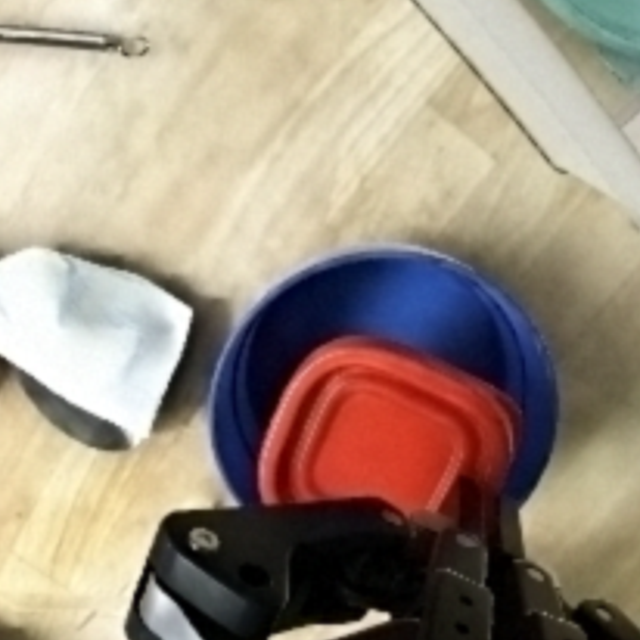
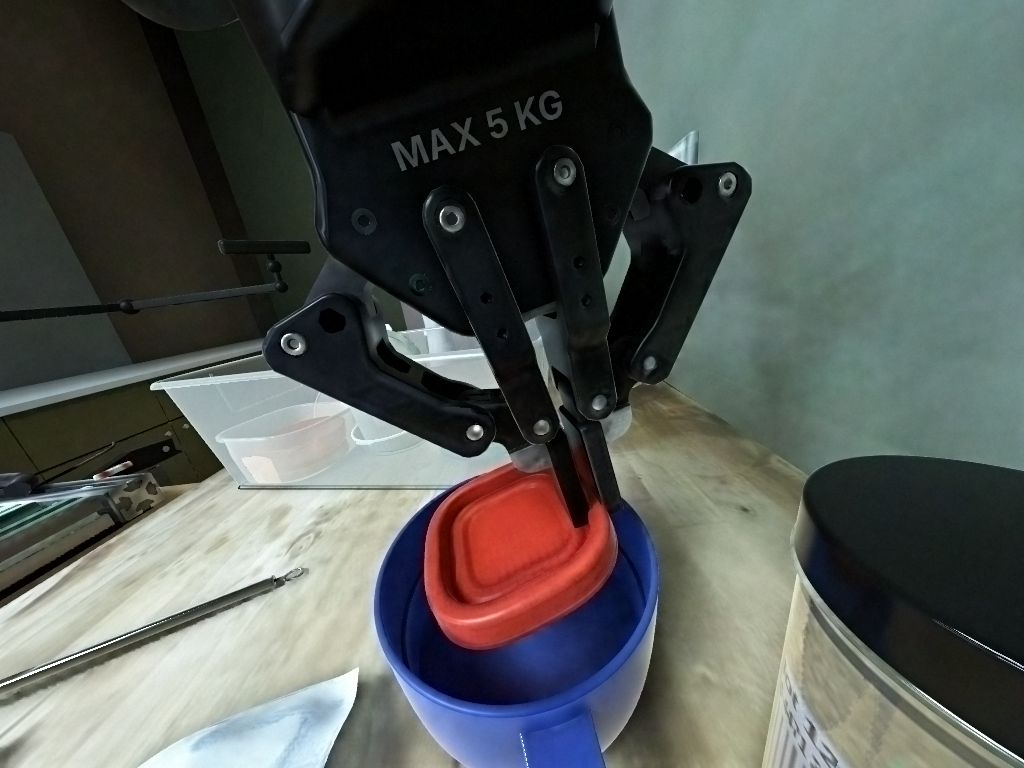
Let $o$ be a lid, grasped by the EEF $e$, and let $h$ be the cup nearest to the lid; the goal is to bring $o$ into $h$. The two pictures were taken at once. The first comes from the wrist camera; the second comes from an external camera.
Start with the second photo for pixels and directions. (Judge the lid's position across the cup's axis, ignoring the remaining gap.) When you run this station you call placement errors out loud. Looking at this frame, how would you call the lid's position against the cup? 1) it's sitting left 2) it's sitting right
2
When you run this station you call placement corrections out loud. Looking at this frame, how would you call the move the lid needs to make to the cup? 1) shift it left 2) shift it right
1
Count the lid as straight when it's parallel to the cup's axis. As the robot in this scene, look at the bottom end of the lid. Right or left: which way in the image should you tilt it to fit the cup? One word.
left
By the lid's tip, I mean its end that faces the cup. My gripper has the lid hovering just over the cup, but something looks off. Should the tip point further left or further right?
Further left.
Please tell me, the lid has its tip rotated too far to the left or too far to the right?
Too far to the right.
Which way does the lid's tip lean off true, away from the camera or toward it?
Away
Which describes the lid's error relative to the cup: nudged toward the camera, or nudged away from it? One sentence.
It's nudged toward the camera.
